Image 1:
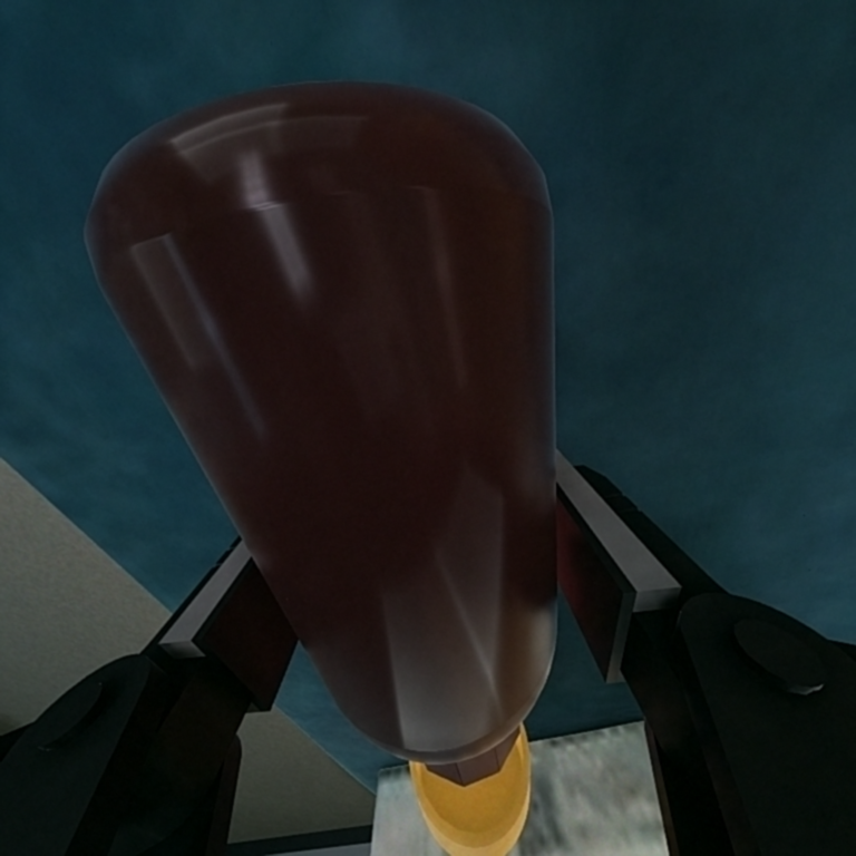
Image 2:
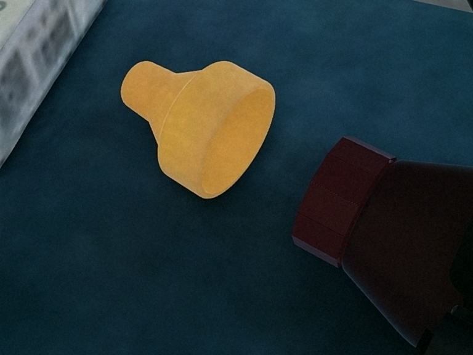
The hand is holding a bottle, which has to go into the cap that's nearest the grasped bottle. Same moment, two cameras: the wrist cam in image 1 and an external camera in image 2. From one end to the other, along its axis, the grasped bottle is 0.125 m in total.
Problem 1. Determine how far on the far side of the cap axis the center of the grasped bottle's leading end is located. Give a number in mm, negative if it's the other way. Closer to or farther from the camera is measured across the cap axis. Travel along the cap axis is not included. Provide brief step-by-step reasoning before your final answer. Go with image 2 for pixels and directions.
Image 2: leading end at (322, 190), cap at (238, 142)
Image 1: leading end at (460, 690), cap at (466, 737)
Let g be the gap along the axis, d the offset away from image 2's camera, and s the offset downward in image 2
s ≈ -0.5 mm
In image 2 it looks 29.6 mm out along the axis: 0.93 g + 0.37 d = 29.6
In image 1 it looks 9.7 mm out along the axis: 0.34 g + 0.86 d + 0.37 s = 9.7
Solving: g = 32.3 mm, d = -1.3 mm
Answer: -1.3
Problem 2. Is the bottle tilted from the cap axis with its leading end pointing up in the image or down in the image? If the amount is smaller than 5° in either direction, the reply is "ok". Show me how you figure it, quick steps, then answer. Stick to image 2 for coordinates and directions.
Leading end at (322, 190)
30 mm back along its center line: (413, 236)
If it were straight, that would be at (410, 241)
The difference has a component of 6.0 px up in the image
At about 3.45 px/mm, that's 6.0 / 3.45 = 1.7 mm
Its back end leans asin(1.7 / 30) = 3° that way, so its leading end points down in the image
Answer: ok
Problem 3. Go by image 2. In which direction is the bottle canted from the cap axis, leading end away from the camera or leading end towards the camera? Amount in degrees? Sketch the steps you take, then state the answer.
If it were straight, the bottle would be seen about 77° from end-on
It's seen about 77° from end-on
Its back end leans 77 - 77 = 0°
Answer: 0°
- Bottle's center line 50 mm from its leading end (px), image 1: (432, 578)
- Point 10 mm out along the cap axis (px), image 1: (464, 722)
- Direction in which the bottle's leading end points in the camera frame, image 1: [0.18, 0.92, 0.36]
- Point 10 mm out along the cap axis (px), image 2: (263, 157)
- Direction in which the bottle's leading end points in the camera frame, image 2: [-0.83, -0.44, 0.34]
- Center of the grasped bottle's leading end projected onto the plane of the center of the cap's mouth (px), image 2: (237, 140)
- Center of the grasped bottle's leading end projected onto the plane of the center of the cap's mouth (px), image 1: (467, 744)
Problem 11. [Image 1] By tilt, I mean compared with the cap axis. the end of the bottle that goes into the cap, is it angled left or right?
right
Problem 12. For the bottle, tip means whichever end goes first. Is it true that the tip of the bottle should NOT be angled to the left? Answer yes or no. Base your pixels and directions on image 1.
no
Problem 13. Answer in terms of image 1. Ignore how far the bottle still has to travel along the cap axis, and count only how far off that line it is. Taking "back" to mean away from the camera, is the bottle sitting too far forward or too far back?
too far forward
